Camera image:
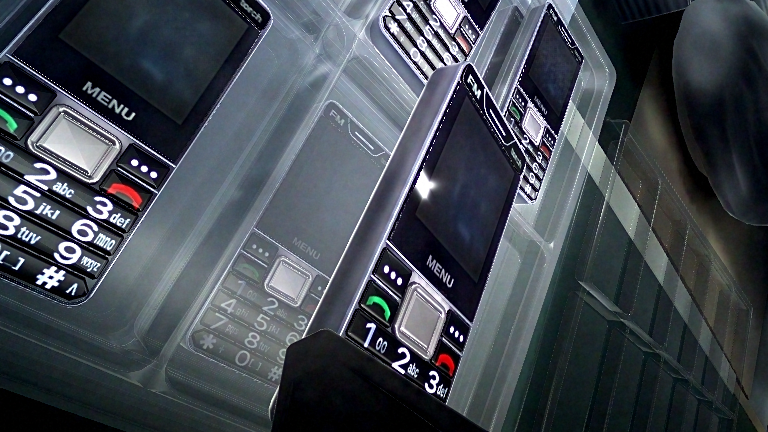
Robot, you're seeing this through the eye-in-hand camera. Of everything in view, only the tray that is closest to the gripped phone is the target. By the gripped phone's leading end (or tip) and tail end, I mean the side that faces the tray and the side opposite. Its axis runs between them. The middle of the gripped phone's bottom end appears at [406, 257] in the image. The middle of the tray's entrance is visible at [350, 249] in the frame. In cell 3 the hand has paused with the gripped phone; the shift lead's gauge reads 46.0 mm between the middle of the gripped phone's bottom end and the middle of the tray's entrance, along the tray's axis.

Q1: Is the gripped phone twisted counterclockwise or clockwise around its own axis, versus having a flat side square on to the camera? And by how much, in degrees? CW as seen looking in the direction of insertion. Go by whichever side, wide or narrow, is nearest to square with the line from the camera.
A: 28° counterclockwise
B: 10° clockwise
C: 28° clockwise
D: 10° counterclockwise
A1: C
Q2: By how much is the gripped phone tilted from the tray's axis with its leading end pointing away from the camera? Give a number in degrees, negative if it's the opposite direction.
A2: -8
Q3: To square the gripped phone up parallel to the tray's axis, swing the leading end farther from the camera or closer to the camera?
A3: Farther
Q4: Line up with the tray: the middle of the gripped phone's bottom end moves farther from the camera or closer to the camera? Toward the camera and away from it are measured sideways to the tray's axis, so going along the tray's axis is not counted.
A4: Farther
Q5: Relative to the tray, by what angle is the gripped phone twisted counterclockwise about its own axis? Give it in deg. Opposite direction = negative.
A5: -1
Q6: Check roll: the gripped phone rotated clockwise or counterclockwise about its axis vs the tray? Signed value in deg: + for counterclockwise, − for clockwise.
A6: -1
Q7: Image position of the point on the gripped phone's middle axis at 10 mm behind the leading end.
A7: [432, 259]
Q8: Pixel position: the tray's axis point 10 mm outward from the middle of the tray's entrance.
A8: [365, 250]
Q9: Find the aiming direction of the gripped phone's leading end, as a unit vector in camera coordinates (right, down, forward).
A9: [-0.74, 0.00, 0.67]
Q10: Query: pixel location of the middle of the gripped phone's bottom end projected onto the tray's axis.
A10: [434, 255]
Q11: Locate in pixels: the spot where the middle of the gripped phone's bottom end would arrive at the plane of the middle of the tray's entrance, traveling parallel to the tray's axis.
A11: [323, 250]
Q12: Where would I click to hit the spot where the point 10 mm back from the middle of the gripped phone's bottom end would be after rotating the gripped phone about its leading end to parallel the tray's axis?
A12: [429, 259]
